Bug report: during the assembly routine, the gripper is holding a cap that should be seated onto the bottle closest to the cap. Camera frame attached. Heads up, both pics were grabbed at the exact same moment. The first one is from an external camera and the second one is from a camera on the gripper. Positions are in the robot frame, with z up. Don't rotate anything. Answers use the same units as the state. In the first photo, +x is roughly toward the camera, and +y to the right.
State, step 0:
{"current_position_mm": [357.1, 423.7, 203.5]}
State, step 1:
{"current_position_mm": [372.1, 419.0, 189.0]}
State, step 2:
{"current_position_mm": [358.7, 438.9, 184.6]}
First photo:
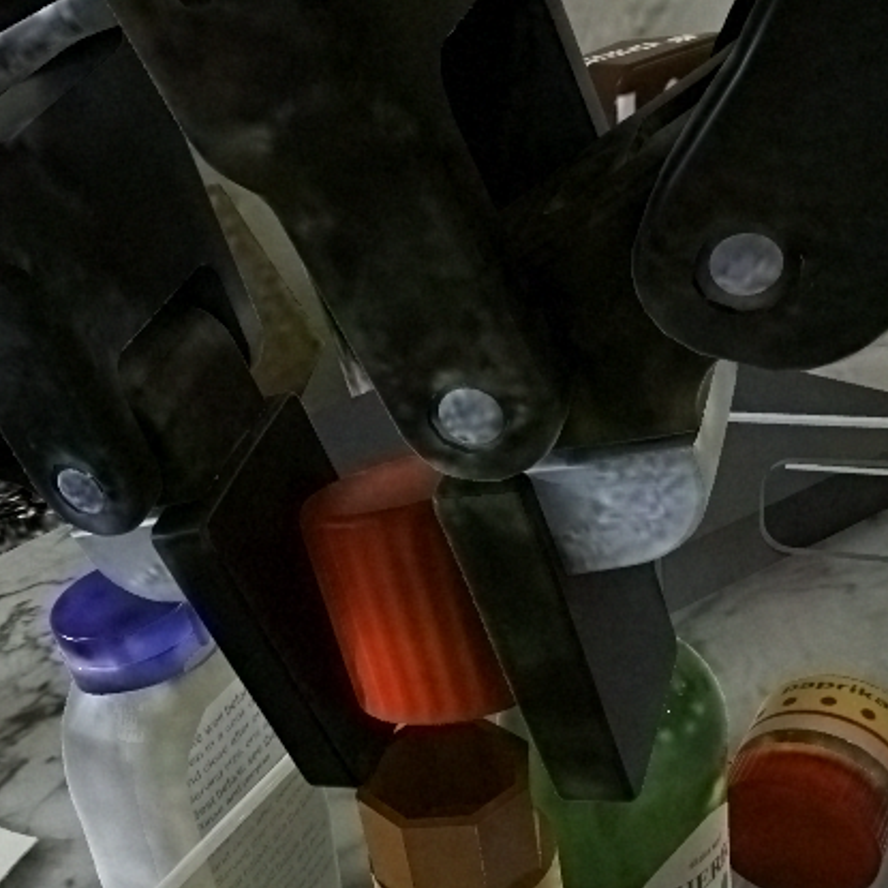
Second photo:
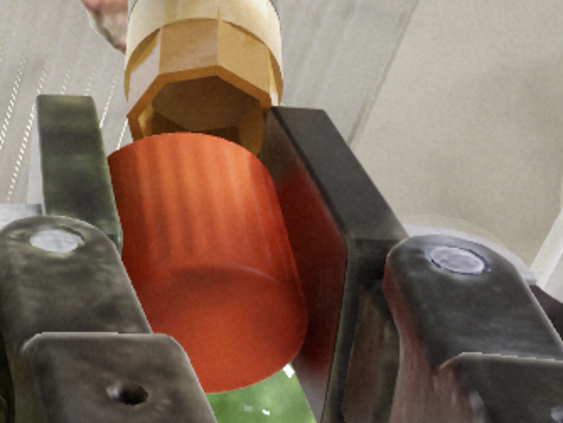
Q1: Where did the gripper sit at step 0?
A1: [357.1, 423.7, 203.5]

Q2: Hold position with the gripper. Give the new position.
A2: [358.7, 438.9, 184.6]

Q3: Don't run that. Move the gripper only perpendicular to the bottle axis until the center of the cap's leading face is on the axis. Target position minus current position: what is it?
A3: [2.6, -4.1, 0.0]
